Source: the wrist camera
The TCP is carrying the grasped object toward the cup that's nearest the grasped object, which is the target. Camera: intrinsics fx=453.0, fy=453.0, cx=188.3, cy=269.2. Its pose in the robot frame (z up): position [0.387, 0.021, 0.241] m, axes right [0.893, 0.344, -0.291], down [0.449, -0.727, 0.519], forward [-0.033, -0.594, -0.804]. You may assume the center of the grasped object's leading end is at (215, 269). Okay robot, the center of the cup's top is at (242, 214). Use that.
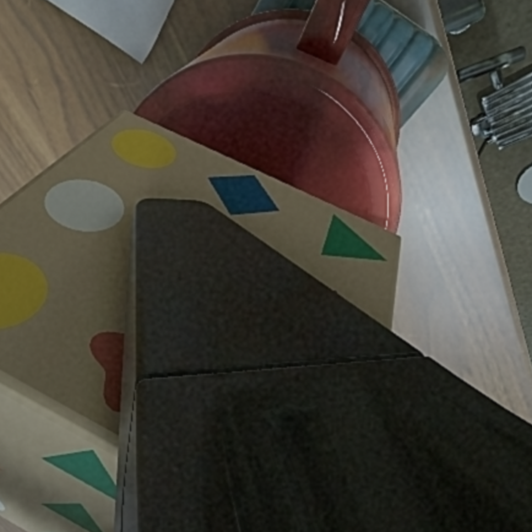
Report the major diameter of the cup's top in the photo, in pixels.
293 px
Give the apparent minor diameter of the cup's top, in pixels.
267 px
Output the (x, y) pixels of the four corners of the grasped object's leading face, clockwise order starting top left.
(122, 105), (405, 234), (281, 386), (95, 291)
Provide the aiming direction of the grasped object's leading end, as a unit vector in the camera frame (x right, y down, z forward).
[0.38, -0.61, 0.69]
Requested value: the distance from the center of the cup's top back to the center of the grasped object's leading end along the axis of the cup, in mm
29.3 mm
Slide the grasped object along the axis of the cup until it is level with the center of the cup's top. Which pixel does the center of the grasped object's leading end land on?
(241, 215)
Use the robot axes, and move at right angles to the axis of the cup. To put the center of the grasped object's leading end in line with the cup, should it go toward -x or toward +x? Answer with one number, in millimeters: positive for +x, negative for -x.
0.3
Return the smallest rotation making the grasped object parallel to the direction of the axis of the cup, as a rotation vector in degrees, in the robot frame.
[-10, 2, 0]
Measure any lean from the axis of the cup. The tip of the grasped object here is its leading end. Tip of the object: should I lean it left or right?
Left.
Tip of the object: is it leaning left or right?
Right.
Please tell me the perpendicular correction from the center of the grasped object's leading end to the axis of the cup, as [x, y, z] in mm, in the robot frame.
[0.3, 0.5, 0.0]
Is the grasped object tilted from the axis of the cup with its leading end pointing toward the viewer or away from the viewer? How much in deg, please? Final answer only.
Toward, 10 deg
